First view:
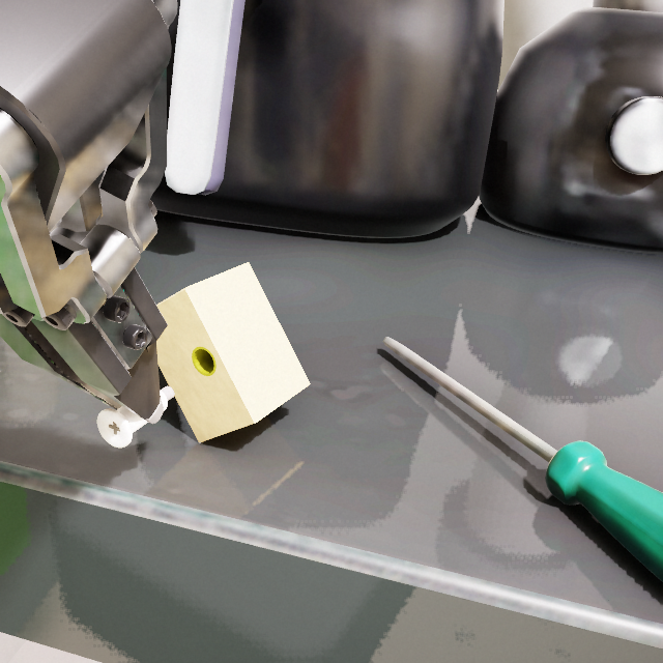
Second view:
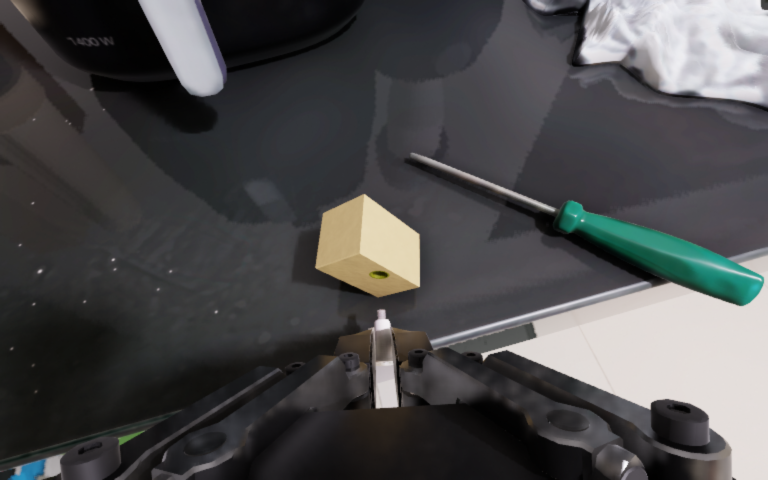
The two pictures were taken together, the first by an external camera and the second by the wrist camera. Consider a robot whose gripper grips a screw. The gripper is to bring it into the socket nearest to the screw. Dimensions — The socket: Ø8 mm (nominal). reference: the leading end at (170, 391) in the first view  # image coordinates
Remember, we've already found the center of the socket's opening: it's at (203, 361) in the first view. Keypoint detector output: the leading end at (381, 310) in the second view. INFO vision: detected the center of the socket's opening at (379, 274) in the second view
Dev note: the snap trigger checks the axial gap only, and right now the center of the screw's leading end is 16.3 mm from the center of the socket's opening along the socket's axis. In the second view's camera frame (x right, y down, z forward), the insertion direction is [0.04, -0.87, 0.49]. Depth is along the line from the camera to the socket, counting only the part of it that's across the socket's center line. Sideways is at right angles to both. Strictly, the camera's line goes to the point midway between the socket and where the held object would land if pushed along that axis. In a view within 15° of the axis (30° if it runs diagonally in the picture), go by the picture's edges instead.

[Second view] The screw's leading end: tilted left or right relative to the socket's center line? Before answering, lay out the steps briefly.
Leading end at (381, 310)
20 mm back along its center line: (383, 355)
If it were straight, that would be at (379, 355)
The difference has a component of 4.3 px right
At about 2.34 px/mm, that's 4.3 / 2.34 = 1.8 mm
Its tail end leans asin(1.8 / 20) = 5° that way, so its leading end points left
Answer: left

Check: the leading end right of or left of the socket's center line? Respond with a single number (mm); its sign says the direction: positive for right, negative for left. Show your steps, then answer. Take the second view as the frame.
Leading end at (381, 310), socket at (379, 274)
Gap along the axis ≈ 16.3 mm
Pushed straight in, it lands at (382, 277)
Its miss has a component of 3.4 px right
Scale that way ≈ 2.11 px/mm
Offset = 3.4 / 2.11 = 1.6 mm
Answer: +1.6

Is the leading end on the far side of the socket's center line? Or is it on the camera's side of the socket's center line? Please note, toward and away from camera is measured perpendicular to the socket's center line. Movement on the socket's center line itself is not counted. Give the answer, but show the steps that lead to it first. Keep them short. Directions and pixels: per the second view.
The second view: leading end at (381, 310), socket at (379, 274)
The first view: leading end at (170, 391), socket at (203, 361)
Let g be the gap along the axis, d the offset away from the second view's camera, and s the offset to the right in the second view
s ≈ 1.6 mm
In the second view it looks 15.9 mm out along the axis: 0.92 g + 0.4 d = 15.9
In the first view it looks 2.9 mm across the axis (down is positive): 0.74 d + 0.67 s = 2.9
Solving: g = 16.2 mm, d = 2.5 mm
Answer: far side
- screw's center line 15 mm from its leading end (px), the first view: (134, 415)
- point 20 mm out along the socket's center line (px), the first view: (156, 387)
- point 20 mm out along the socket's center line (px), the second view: (377, 316)
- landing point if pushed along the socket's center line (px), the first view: (207, 370)
